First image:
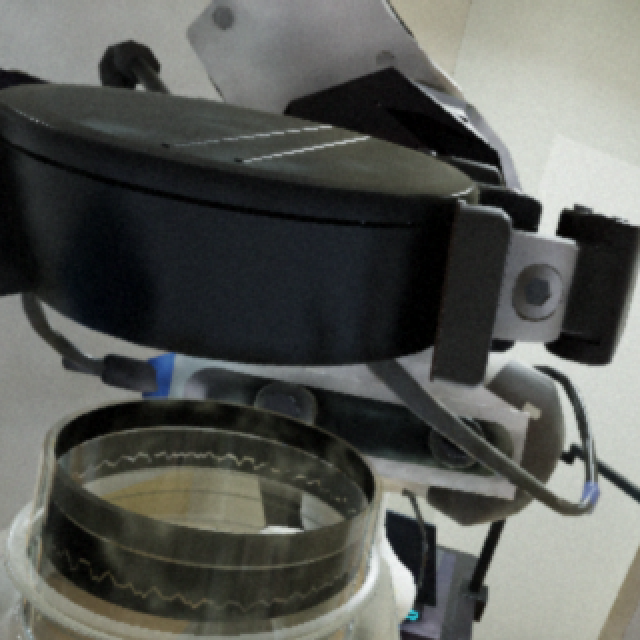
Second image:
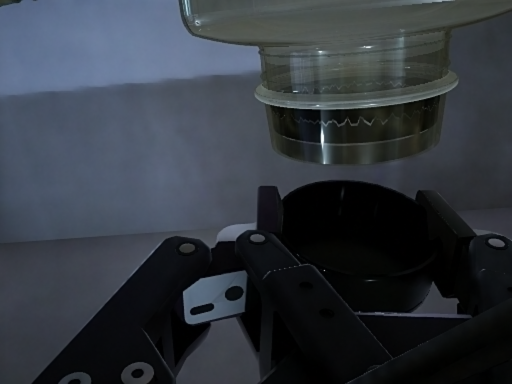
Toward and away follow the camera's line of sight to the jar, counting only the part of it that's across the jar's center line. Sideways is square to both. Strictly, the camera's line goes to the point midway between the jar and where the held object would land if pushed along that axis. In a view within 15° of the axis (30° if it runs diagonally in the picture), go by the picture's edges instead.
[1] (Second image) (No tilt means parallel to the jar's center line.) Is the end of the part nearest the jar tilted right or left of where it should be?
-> right
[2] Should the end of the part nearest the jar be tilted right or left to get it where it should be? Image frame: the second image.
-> left
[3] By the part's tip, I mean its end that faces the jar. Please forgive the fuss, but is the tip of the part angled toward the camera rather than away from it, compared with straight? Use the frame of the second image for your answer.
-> Yes
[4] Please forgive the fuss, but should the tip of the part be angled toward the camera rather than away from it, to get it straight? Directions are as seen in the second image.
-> No
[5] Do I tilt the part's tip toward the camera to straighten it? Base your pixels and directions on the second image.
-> No.
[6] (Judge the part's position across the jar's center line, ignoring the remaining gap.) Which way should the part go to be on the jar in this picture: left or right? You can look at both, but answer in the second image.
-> left
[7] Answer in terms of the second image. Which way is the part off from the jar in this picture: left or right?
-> right
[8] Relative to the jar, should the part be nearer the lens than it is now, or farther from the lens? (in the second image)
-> Nearer
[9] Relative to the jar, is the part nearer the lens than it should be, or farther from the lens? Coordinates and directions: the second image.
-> Farther
